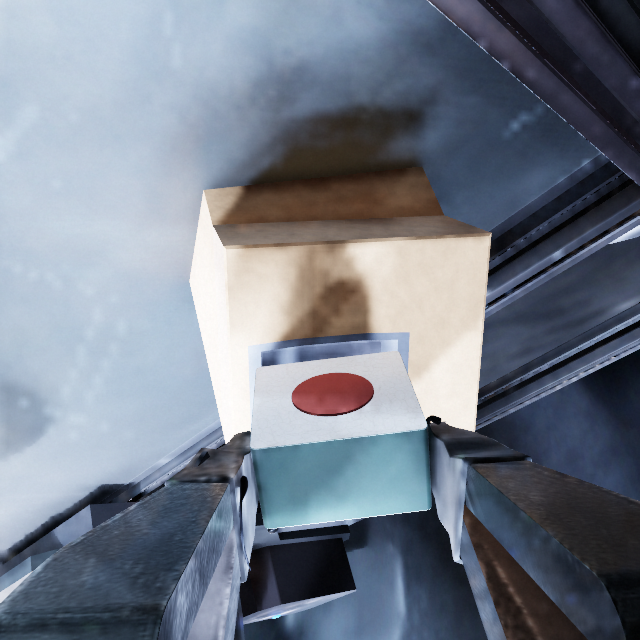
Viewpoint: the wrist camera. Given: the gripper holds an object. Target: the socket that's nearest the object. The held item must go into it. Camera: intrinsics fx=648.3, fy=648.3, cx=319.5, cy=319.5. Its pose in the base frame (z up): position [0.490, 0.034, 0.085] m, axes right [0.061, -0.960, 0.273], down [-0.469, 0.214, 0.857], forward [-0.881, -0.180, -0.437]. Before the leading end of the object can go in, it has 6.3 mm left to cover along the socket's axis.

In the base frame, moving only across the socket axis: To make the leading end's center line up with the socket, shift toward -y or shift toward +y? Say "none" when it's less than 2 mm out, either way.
none
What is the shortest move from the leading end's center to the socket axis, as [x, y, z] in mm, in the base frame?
[0.0, -1.5, 0.0]
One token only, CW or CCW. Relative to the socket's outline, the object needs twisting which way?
CW
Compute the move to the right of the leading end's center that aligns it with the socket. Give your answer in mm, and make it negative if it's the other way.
1
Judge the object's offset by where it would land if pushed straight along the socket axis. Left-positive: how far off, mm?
1 mm
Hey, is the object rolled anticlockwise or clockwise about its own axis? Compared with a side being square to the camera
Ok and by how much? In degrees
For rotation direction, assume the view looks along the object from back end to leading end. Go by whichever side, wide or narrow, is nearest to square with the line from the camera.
1° clockwise
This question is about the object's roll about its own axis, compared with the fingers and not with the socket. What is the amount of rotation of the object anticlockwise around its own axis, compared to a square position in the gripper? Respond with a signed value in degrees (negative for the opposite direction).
5
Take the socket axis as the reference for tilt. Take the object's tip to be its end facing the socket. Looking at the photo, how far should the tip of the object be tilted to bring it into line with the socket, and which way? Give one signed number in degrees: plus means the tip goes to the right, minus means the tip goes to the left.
-11°
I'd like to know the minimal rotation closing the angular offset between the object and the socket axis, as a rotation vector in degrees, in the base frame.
[9, 3, -8]
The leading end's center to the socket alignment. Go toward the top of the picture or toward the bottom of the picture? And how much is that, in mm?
0 mm
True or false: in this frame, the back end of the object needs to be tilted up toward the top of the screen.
True
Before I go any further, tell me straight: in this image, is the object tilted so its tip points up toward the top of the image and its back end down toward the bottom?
Yes
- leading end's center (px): [331, 393]
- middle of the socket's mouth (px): [330, 382]
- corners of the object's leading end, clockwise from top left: [255, 367], [399, 350], [403, 419], [267, 435]
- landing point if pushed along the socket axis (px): [325, 384]
